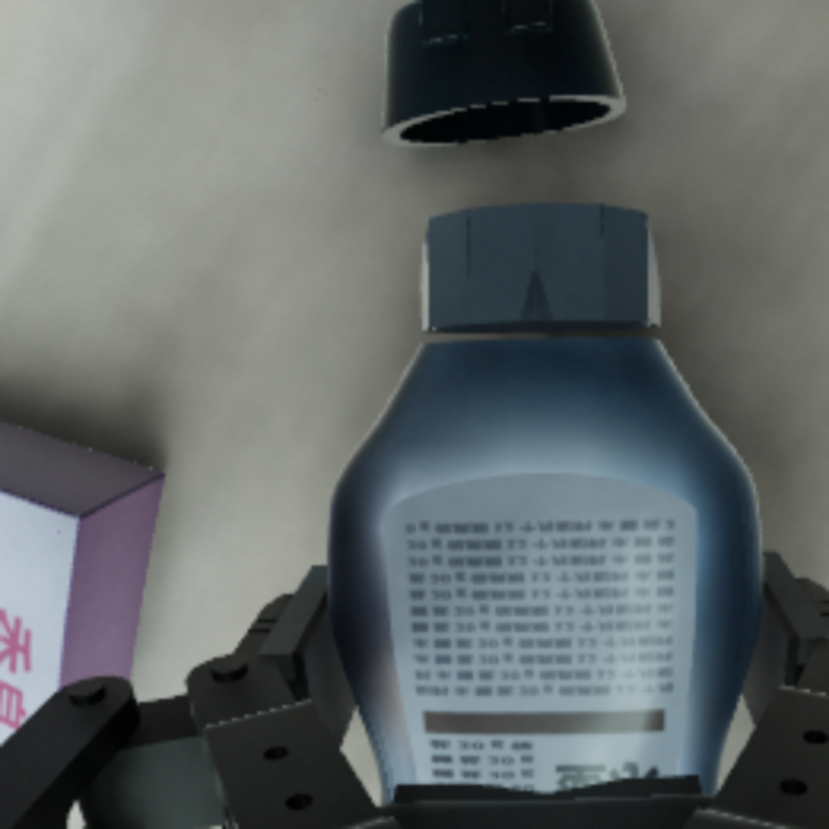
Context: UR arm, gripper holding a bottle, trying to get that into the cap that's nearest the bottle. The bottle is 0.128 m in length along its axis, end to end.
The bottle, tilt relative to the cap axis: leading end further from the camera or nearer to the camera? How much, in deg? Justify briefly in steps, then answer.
If it were straight, the bottle would be seen about 87° from end-on
It's seen about 80° from end-on
Its back end leans 87 - 80 = 7° nearer to the camera, so its leading end points further from the camera
Answer: further, 7°
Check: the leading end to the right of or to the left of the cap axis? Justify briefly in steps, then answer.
Leading end at (538, 222), cap at (504, 122)
Gap along the axis ≈ 18.3 mm
Pushed straight in, it lands at (523, 105)
Its miss has a component of 20.2 px to the right
Scale that way ≈ 6.46 px/mm
Offset = 20.2 / 6.46 = 3.1 mm
Answer: right
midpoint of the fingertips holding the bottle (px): (545, 612)
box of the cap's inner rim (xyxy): [399, 99, 611, 142]
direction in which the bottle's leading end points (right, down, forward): [-0.02, -0.97, -0.23]
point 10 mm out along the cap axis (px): (512, 180)
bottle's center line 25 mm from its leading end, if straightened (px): (558, 385)
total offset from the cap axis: 14.1 mm
